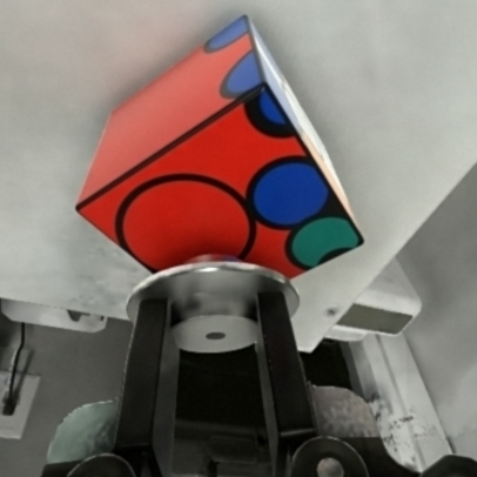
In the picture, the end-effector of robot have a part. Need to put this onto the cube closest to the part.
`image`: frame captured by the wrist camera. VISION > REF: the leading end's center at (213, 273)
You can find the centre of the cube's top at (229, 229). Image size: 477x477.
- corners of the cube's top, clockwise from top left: (71, 210), (266, 81), (367, 245), (207, 321)
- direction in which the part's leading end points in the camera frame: [-0.08, -0.83, 0.56]
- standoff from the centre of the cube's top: 0.52 cm
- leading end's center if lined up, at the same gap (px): (230, 242)
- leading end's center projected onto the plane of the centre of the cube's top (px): (212, 259)
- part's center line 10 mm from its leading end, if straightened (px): (213, 301)

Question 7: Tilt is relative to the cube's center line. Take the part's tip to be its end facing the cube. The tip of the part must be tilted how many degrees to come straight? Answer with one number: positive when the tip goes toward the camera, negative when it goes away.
-14°

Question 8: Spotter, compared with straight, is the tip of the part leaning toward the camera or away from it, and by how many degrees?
Toward the camera, 14°

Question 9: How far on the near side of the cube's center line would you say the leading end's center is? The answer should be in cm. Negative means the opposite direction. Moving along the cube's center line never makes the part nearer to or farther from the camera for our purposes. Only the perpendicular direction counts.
-1.10
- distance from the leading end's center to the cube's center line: 1.21 cm
